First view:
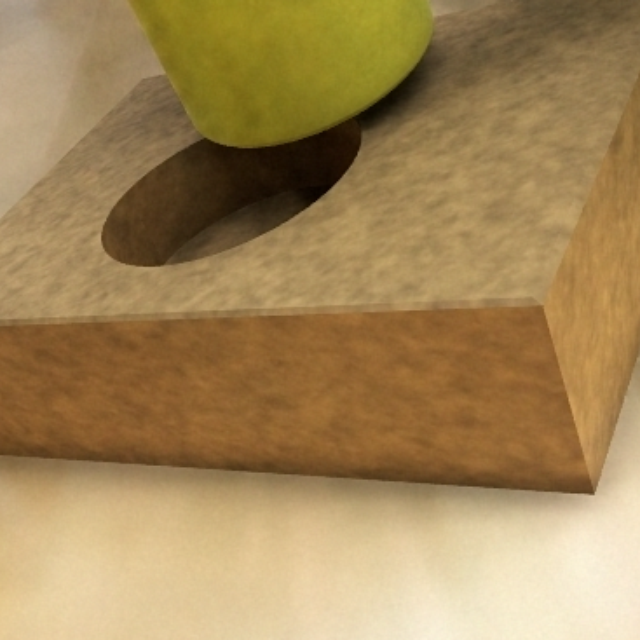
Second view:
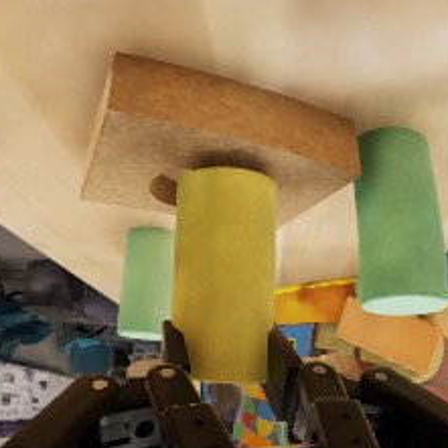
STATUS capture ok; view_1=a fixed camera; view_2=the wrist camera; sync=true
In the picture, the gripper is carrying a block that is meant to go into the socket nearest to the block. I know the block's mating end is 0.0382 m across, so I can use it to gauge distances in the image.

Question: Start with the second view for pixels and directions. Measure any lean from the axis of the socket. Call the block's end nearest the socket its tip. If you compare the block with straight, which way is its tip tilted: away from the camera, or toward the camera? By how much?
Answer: Toward the camera, 7.7 degrees
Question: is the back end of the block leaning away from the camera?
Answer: yes
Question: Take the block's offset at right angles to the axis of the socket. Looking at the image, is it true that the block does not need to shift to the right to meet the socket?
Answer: Yes
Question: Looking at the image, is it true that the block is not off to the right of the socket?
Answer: No
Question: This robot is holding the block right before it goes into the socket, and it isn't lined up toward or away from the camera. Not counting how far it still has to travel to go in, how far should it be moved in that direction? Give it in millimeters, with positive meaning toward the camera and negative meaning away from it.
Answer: -18.2 mm
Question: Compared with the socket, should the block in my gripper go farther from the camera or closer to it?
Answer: It should go farther from the camera.
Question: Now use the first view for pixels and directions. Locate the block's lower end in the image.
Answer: x=309, y=68
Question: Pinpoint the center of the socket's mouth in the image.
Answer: x=227, y=181
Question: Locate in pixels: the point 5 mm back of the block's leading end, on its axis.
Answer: x=297, y=38
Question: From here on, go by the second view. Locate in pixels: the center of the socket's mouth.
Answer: x=195, y=191
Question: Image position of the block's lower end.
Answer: x=227, y=183
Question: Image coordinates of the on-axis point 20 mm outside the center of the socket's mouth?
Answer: x=193, y=235
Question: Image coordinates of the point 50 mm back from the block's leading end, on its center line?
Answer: x=221, y=314
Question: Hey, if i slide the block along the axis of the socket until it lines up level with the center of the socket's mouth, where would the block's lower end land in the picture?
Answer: x=227, y=172
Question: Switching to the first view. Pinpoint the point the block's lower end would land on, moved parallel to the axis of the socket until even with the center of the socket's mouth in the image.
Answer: x=321, y=99
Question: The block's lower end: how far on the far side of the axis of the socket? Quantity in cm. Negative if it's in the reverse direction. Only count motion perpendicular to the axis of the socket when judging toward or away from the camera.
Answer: 1.42
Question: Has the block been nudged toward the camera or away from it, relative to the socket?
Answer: Away from it
